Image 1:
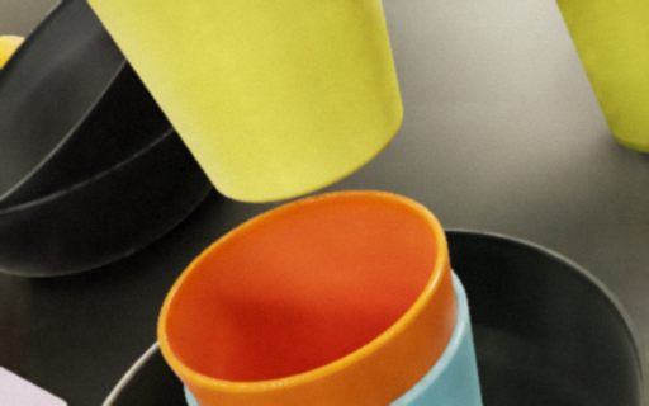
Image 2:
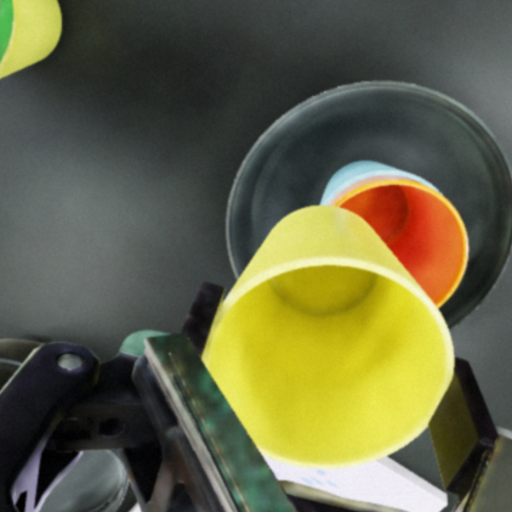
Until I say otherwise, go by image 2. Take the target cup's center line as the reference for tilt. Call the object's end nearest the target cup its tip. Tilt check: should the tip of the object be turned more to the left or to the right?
left
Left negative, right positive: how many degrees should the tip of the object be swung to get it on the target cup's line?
-2°
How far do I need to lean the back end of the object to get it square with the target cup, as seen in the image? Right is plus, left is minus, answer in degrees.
2°
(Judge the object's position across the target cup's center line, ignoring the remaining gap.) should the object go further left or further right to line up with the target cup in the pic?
further right
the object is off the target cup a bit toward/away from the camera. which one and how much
toward, 15.9 mm
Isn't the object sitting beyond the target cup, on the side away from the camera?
No
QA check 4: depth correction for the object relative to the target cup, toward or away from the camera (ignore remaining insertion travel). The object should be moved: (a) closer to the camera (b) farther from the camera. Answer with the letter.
b
